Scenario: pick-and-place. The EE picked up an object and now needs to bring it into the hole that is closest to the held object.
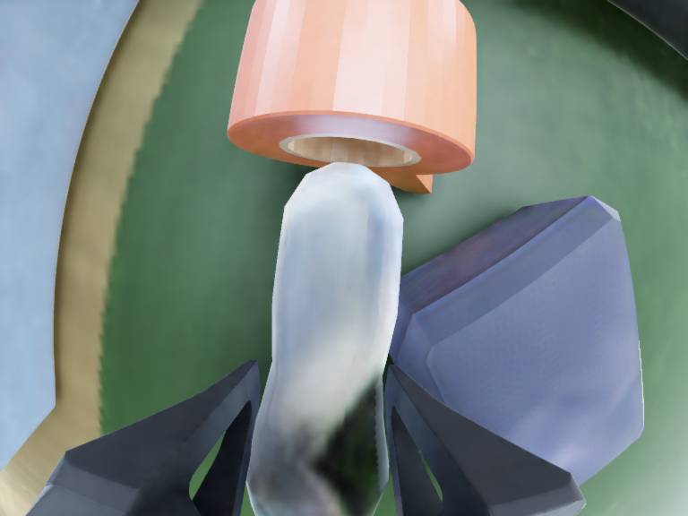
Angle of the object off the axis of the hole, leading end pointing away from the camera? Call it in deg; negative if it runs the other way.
-1

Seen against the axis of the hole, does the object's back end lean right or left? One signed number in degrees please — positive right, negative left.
0

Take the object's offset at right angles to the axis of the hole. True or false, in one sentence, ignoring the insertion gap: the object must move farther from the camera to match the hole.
False, it must not move farther from the camera.

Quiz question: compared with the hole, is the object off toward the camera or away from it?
Away from it

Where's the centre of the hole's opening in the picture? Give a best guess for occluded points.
(349, 153)

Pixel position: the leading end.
(348, 165)

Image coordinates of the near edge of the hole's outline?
(351, 137)

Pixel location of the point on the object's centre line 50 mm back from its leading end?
(331, 332)

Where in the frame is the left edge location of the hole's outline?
(288, 147)

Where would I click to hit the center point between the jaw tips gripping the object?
(322, 377)

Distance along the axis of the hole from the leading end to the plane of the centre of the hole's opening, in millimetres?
3 mm

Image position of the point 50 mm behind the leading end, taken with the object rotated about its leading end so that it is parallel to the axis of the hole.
(331, 334)

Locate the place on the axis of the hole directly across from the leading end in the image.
(348, 164)

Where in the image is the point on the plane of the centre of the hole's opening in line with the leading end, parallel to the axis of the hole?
(349, 154)
